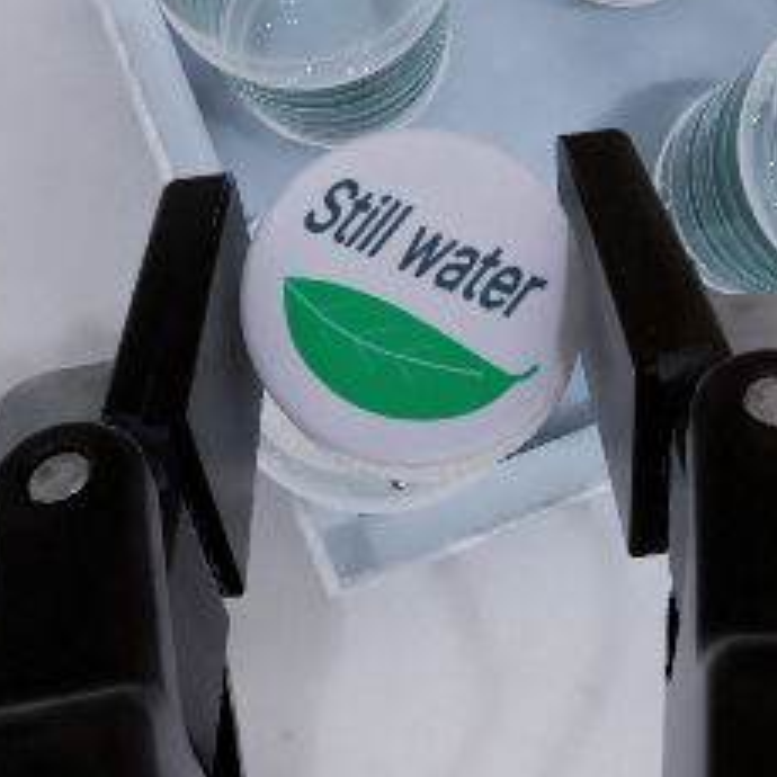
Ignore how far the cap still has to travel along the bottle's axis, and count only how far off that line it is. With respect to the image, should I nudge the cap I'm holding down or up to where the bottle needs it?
down
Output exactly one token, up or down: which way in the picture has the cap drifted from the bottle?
up
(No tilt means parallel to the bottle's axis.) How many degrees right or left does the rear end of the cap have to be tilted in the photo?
2° right.
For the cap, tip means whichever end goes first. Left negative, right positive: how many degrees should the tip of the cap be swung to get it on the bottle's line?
-2°
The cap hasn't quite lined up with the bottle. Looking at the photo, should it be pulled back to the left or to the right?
It should be pulled back to the left.
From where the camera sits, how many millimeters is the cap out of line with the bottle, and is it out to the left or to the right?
8 mm, to the right
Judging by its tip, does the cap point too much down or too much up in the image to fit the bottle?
down
